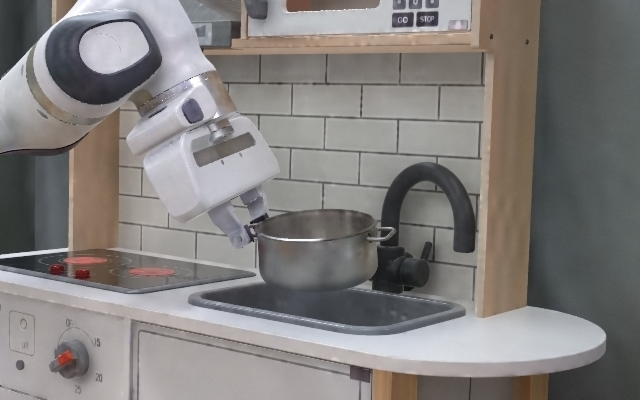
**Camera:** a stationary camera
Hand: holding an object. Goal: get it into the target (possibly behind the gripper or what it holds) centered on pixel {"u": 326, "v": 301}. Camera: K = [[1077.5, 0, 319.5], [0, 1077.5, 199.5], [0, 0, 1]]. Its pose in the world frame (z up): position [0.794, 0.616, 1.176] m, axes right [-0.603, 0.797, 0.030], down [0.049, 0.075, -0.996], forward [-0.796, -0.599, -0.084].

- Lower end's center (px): (319, 277)
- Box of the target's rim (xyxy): [187, 279, 465, 329]
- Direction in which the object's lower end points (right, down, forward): [0.06, 0.97, 0.23]
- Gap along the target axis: 22.9 mm
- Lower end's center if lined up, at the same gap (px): (326, 278)
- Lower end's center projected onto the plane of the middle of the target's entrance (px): (318, 300)
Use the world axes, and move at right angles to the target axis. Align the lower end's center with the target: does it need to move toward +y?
Yes
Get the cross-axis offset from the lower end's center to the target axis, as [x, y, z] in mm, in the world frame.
[-3.4, 6.7, 0.0]
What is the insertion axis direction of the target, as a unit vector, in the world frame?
[0.00, 0.00, -1.00]
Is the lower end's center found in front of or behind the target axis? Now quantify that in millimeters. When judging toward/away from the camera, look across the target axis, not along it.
Can't tell exactly from this view: somewhere between 13.0 mm in front and 10.0 mm behind. I'd look again from closer, or from another side.
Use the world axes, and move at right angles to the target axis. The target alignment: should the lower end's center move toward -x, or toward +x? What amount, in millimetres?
-x, 3.4 mm
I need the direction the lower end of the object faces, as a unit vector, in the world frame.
[-0.18, -0.02, -0.98]
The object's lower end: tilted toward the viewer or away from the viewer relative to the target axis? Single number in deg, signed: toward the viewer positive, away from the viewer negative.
-9
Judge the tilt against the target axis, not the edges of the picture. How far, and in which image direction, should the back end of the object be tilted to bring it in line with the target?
5° to the right
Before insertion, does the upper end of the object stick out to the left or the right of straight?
left
